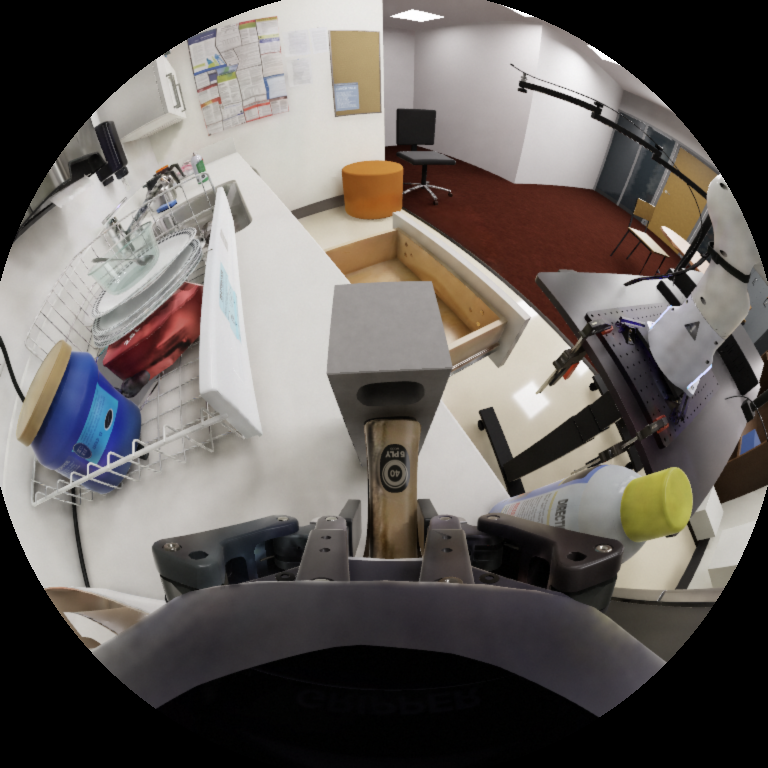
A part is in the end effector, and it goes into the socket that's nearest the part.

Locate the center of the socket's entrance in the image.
(390, 424)
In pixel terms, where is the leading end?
(392, 425)
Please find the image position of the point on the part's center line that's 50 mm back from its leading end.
(391, 511)
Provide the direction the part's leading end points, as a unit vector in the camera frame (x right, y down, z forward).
[0.02, -0.87, 0.50]
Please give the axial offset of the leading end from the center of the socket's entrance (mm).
4.8 mm
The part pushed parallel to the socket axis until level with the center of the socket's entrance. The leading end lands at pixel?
(392, 417)
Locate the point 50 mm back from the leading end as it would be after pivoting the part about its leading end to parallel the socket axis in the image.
(398, 511)
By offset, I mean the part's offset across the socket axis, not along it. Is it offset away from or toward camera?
Toward
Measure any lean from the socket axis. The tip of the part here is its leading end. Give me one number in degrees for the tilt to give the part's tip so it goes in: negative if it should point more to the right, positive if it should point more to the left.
+4°
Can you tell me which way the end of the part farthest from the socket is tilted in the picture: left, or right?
Left
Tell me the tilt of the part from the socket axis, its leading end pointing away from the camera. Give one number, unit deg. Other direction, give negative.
0
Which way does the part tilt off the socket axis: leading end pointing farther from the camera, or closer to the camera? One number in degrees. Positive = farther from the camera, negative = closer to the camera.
0
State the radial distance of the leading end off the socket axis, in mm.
11.2 mm
